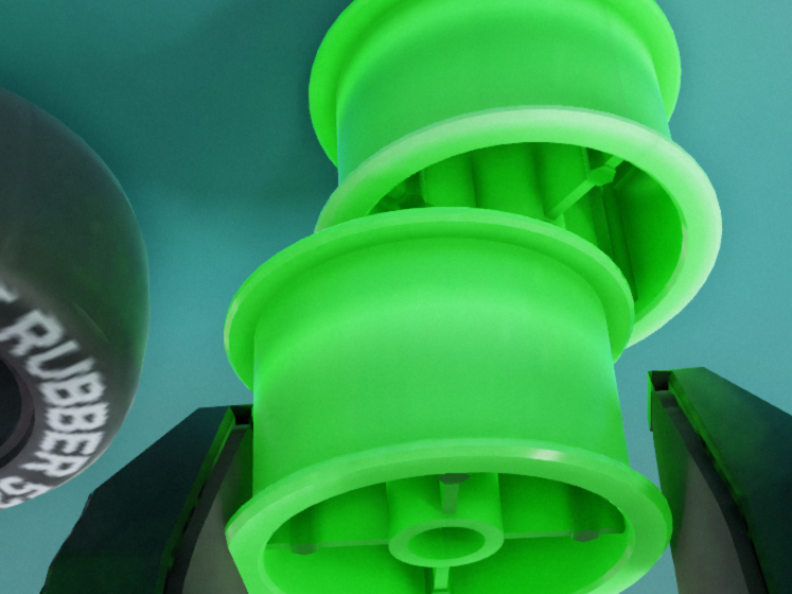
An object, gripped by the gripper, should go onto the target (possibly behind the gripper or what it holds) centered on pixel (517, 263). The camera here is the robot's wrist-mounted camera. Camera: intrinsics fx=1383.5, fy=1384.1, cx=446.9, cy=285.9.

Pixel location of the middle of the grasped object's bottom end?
(429, 329)

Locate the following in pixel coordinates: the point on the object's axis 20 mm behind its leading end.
(447, 551)

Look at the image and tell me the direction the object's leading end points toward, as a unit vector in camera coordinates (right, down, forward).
[-0.07, -0.82, 0.57]

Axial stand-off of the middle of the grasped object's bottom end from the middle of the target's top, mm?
2.9 mm

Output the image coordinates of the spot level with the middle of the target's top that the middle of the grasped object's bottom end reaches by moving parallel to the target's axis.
(427, 302)

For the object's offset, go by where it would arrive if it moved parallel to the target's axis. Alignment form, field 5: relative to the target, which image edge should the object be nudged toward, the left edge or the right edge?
Right edge

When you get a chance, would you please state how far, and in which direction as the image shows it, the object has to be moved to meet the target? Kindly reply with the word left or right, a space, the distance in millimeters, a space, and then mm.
right 7.8 mm

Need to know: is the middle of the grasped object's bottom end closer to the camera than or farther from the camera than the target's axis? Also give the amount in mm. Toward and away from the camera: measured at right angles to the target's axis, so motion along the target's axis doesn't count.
farther, 3.8 mm

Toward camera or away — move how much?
3.8 mm toward the camera.

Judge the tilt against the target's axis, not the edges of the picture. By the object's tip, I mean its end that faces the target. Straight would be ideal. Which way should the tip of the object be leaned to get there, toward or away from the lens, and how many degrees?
Away from the lens, 4°

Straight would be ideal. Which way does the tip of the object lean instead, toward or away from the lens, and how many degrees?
Toward the lens, 4°
